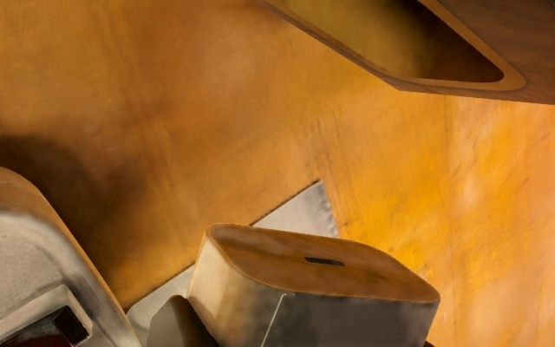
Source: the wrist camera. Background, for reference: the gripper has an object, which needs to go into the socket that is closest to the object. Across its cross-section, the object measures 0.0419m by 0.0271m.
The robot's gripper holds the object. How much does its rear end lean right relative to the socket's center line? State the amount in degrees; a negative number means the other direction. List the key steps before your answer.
Leading end at (324, 261)
10 mm back along its center line: (308, 311)
If it were straight, that would be at (308, 315)
The difference has a component of 1.3 px left
At about 5.62 px/mm, that's 1.3 / 5.62 = 0.2 mm
Its rear end leans asin(0.2 / 10) = 1° that way, so its leading end points right
Answer: -1
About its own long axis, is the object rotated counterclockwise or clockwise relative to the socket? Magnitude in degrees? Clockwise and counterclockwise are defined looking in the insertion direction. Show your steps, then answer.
Across its leading end, its midline runs from (217, 248) to (413, 271)
Matched to the socket, that would run from (232, 263) to (395, 259)
So it's rolled about 14° counterclockwise
Answer: 14° counterclockwise
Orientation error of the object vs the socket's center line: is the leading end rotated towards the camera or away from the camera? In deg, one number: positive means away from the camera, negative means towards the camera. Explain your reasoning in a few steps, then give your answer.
If it were straight, the object would be seen about 94° from end-on
It's seen about 108° from end-on
Its rear end leans 108 - 94 = 14° away from the camera, so its leading end points towards the camera
Answer: -14
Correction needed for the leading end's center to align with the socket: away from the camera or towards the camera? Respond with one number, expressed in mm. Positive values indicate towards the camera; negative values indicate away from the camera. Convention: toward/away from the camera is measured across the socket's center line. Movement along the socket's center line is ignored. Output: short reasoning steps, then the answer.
Leading end at (324, 261), socket at (393, 39)
Gap along the axis ≈ 44.4 mm
Pushed straight in, it lands at (397, 25)
Its miss has a component of 14.0 px towards the camera
Scale that way ≈ 1.72 px/mm
Offset = 14.0 / 1.72 = 8.1 mm
Answer: -8.1
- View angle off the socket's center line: 73°
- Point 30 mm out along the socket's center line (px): (348, 186)
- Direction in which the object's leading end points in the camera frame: [0.29, -0.94, -0.20]
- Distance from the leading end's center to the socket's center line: 8.1 mm
